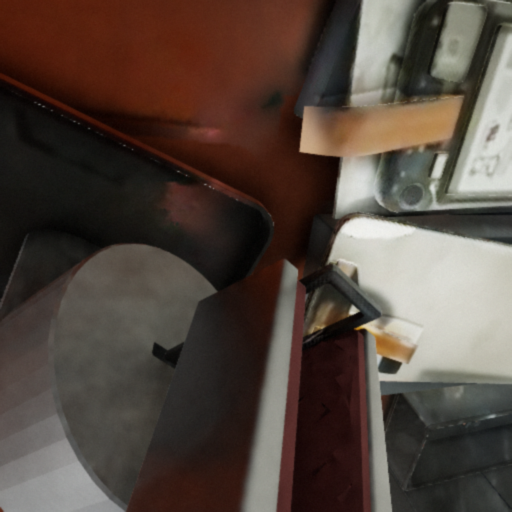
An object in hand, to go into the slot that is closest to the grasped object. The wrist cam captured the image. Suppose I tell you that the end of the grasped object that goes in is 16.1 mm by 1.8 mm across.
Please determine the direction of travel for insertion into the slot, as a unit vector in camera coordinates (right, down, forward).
[-0.79, 0.44, 0.42]
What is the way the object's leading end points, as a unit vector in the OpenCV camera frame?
[-0.73, 0.46, 0.51]
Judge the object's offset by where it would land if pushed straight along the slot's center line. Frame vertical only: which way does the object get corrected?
Toward the top
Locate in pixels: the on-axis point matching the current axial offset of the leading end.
(188, 362)
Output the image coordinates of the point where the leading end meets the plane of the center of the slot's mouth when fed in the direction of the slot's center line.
(183, 374)
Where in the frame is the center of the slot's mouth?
(181, 365)
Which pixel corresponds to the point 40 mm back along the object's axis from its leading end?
(336, 299)
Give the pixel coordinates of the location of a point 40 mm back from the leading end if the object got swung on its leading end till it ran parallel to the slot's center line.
(346, 300)
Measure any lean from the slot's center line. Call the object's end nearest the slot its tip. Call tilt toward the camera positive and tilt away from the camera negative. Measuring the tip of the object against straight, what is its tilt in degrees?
-6°
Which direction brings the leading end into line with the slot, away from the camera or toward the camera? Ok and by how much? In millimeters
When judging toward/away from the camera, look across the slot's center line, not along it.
away, 0.2 mm
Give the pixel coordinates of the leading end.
(190, 371)
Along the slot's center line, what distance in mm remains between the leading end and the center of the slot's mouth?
2.2 mm
